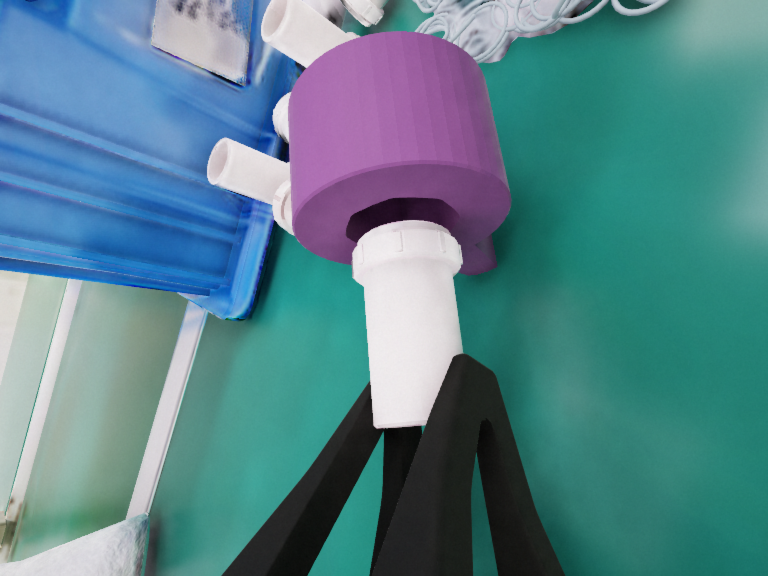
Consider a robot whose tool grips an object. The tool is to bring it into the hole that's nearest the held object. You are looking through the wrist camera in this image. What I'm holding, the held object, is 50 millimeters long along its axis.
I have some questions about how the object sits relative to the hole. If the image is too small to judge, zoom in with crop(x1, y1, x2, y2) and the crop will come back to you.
crop(240, 140, 610, 510)
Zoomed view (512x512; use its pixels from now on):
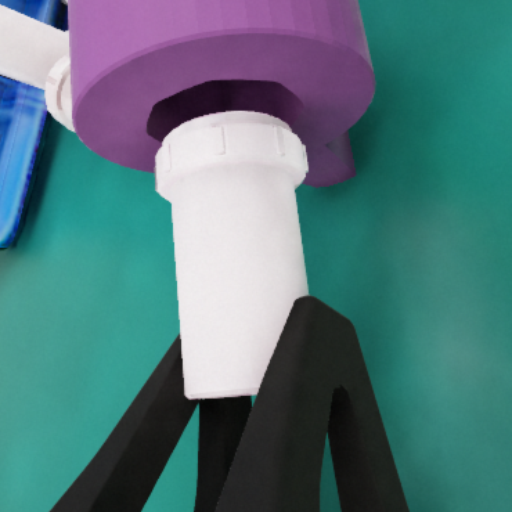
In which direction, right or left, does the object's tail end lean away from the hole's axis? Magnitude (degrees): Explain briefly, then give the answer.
Leading end at [226, 139]
50 mm back along its center line: [252, 391]
If it were straight, that would be at [258, 390]
The difference has a component of 5.4 px left
At about 5.55 px/mm, that's 5.4 / 5.55 = 1.0 mm
Its tail end leans asin(1.0 / 50) = 1° that way, so its leading end points right
So: left, 1 degree
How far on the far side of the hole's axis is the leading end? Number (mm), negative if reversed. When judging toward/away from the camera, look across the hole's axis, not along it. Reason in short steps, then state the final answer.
Leading end at [226, 139], hole at [224, 119]
Gap along the axis ≈ 1.9 mm
Pushed straight in, it lands at [225, 130]
Its miss has a component of 11.1 px away from the camera
Scale that way ≈ 2.16 px/mm
Offset = 11.1 / 2.16 = 5.1 mm
So: 5.1
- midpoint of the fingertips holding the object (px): [268, 316]
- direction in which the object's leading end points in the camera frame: [-0.08, -0.95, 0.31]
